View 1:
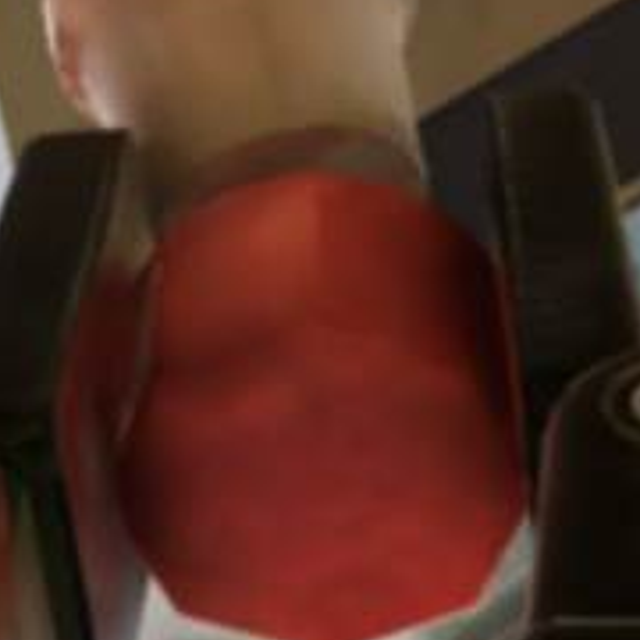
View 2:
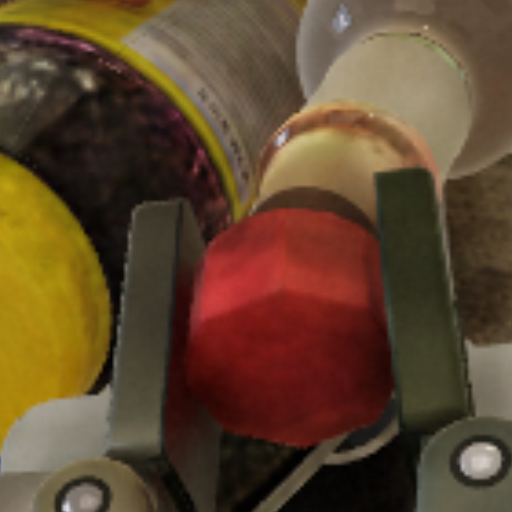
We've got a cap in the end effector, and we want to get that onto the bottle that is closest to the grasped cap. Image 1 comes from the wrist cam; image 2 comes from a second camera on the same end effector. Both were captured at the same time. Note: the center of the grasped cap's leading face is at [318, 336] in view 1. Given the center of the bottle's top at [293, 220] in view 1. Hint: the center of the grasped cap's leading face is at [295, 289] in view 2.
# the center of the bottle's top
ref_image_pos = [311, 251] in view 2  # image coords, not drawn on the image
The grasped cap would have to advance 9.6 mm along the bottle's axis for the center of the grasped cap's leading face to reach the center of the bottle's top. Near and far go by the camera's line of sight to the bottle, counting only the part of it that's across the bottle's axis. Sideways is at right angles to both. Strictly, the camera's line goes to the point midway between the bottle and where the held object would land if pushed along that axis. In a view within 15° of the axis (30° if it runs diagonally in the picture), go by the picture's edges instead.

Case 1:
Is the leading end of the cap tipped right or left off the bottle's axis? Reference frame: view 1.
Right
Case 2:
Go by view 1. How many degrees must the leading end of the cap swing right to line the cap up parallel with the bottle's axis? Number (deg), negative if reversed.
-10
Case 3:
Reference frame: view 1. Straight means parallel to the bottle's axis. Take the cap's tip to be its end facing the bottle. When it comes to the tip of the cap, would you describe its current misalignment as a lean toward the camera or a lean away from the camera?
Away
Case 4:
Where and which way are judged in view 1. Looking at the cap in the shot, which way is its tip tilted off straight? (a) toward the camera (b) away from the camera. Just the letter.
b
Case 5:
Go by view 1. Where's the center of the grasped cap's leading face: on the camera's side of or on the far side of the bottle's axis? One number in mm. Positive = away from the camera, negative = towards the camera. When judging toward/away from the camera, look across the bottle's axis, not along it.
-0.4
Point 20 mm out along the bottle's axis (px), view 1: [365, 477]
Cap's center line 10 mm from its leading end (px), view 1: [318, 445]
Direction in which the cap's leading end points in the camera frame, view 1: [0.04, -0.50, 0.86]
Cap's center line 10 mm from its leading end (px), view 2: [293, 346]
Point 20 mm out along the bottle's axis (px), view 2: [267, 327]
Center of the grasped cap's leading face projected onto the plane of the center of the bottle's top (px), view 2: [315, 254]
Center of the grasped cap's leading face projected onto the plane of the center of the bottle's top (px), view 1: [285, 218]
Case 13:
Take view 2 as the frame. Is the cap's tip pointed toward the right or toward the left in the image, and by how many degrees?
Toward the left, 18°
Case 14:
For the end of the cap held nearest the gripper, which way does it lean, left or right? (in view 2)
right
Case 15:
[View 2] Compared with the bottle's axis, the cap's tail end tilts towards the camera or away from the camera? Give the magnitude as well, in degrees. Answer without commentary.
7 degrees away
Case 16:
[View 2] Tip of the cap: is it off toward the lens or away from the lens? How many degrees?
Toward the lens, 7°
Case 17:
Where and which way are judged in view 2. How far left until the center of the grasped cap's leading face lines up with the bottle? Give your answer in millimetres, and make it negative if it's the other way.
0.6
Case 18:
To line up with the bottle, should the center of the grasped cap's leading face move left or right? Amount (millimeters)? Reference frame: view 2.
0.6 mm left
